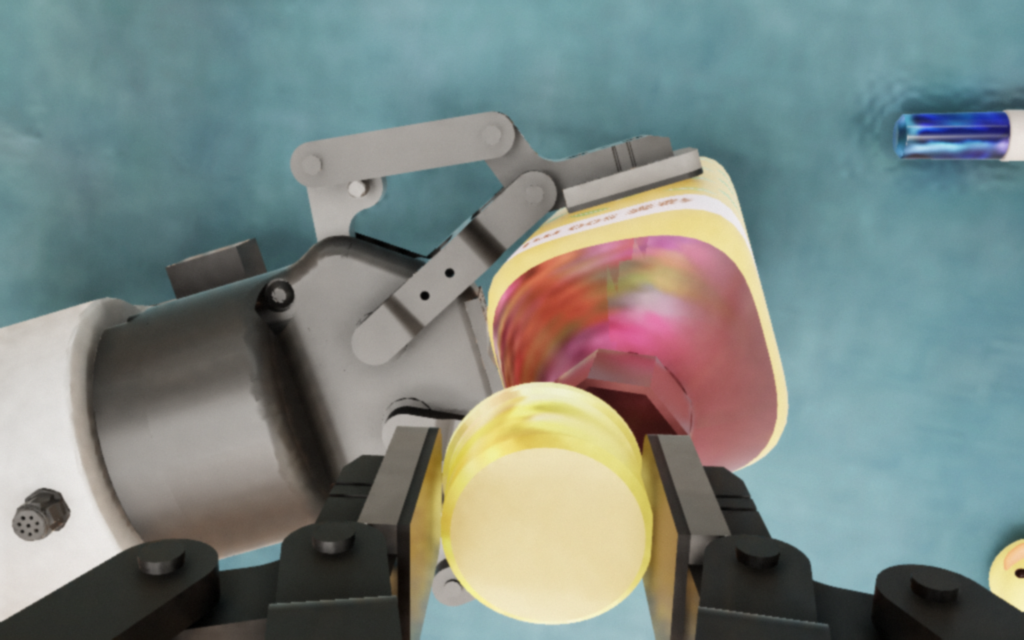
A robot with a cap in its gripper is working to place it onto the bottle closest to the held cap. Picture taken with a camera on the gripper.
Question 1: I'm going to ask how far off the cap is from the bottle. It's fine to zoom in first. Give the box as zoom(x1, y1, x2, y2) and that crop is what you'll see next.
zoom(290, 150, 780, 640)
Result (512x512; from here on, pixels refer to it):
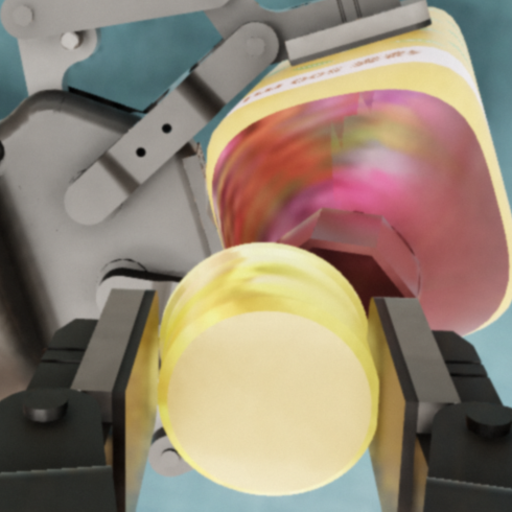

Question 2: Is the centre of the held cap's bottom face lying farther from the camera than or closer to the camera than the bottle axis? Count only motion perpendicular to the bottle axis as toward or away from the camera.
farther

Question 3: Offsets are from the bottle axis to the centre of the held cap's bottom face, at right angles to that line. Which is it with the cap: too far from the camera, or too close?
Too far from the camera, 4.6 mm.

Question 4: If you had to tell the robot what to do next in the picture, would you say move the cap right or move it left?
I'd say move it right.

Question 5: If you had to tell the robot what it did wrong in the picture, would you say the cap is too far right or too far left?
I'd say it's too far left.

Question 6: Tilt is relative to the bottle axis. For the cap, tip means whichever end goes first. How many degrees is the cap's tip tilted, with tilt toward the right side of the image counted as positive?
-9.0°

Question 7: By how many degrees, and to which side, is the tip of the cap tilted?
9.0° to the left

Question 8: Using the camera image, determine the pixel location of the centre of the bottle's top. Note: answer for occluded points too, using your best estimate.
(333, 317)

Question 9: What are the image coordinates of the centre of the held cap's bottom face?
(264, 338)

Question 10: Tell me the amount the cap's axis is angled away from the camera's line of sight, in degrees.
23.2

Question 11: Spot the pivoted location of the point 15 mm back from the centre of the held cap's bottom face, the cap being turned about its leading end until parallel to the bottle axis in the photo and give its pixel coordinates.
(248, 378)

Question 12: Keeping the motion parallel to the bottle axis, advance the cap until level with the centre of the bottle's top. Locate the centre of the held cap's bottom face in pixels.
(270, 323)
